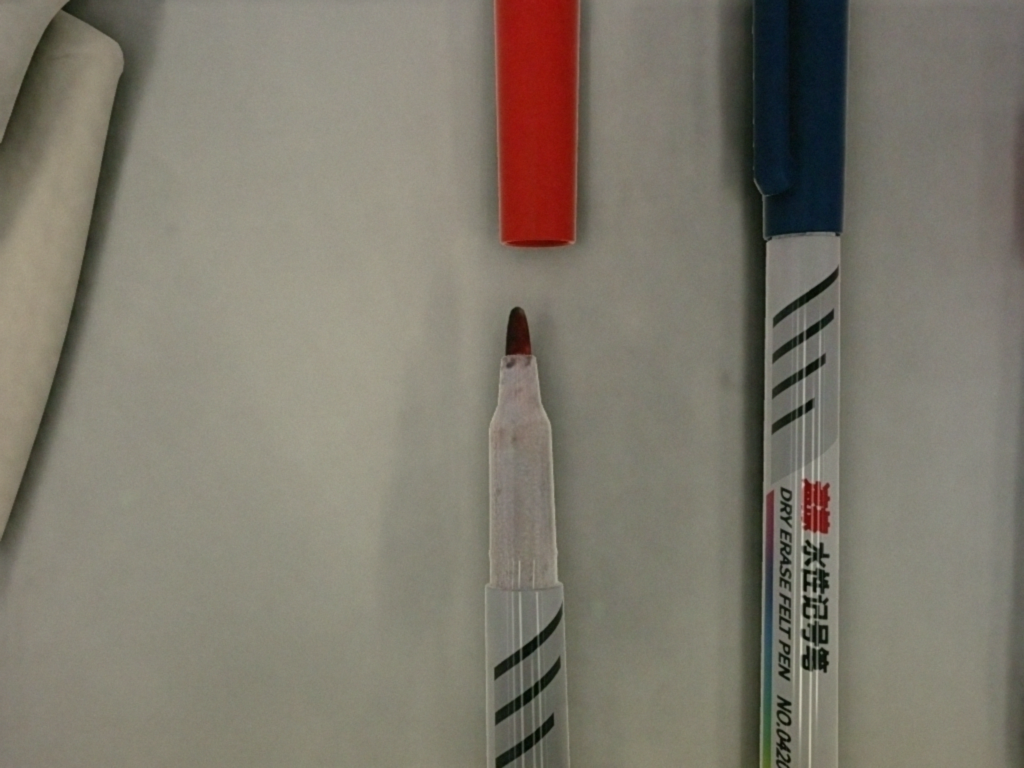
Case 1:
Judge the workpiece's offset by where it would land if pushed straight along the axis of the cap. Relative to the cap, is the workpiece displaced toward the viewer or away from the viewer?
Toward the viewer
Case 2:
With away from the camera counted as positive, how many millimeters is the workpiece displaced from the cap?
-8 mm
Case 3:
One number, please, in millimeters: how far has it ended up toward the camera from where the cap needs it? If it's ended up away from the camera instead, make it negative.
+8 mm
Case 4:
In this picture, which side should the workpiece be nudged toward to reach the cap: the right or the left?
It should be nudged toward the right.
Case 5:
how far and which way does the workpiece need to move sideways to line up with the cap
3 mm right
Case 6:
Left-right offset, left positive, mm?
3 mm
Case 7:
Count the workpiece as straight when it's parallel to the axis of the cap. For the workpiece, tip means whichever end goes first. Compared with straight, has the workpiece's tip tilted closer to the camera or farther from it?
Farther from the camera.
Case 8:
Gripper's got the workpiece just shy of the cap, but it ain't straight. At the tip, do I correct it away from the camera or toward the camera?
Toward
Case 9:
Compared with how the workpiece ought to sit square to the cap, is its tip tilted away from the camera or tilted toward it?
Away from the camera
